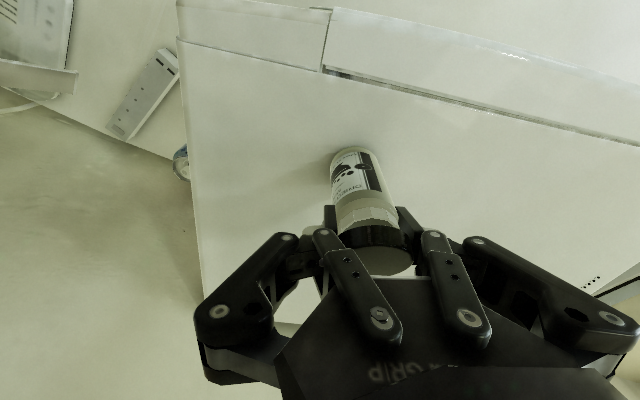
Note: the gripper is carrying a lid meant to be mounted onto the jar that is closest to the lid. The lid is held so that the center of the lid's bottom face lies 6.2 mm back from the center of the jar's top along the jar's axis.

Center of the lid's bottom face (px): [370, 245]
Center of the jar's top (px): [369, 240]
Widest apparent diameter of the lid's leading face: 78 px
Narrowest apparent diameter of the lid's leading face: 36 px
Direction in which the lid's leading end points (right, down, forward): [0.02, -0.79, 0.61]
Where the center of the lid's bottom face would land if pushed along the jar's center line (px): [368, 237]
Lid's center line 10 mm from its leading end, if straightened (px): [373, 258]

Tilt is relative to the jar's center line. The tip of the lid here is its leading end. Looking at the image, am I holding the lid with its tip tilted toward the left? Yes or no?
No

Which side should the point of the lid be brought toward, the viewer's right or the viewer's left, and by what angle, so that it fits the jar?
The viewer's left, 5°

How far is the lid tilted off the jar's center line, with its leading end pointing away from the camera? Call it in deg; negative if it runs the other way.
-14

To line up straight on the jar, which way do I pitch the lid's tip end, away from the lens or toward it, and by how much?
Away from the lens, 14°
